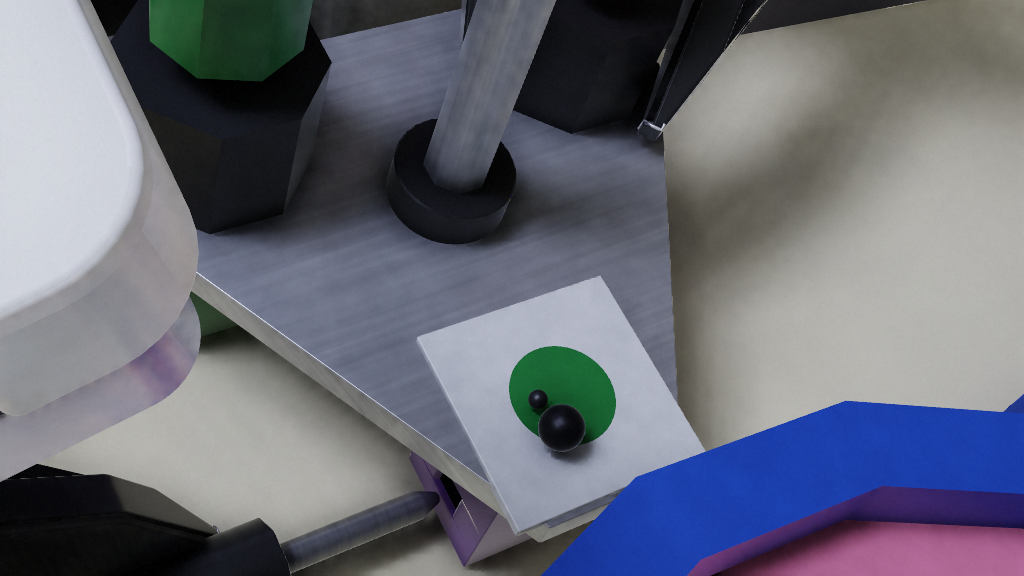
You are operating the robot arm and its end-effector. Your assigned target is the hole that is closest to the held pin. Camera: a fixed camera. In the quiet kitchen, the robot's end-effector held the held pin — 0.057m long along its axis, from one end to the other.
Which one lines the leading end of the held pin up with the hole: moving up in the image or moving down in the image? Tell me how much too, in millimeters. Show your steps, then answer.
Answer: Leading end at (438, 496), hole at (448, 488)
Gap along the axis ≈ 1.6 mm
Pushed straight in, it lands at (446, 493)
Its miss has a component of 4.0 px down in the image
Scale that way ≈ 6.0 px/mm
Offset = 4.0 / 6.0 = 0.7 mm
Answer: 0.7 mm up

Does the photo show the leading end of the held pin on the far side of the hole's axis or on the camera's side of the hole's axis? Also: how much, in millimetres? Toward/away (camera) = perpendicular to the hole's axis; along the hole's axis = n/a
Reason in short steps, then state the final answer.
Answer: Leading end at (438, 496), hole at (448, 488)
Gap along the axis ≈ 1.6 mm
Pushed straight in, it lands at (446, 493)
Its miss has a component of 3.9 px away from the camera
Scale that way ≈ 2.09 px/mm
Offset = 3.9 / 2.09 = 1.9 mm
Answer: 1.9 mm to the far side

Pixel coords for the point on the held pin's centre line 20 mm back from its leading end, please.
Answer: (329, 540)

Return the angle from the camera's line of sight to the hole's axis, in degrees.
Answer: 69

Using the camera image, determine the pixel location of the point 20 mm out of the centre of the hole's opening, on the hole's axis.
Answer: (339, 530)

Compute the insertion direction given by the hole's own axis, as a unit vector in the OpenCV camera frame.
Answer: [0.86, -0.28, 0.44]

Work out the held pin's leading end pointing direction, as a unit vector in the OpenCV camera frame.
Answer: [0.85, -0.29, 0.44]

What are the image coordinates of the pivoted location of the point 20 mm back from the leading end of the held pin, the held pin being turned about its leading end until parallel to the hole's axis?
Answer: (329, 539)

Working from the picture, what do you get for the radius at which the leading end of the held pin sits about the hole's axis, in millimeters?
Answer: 2.0
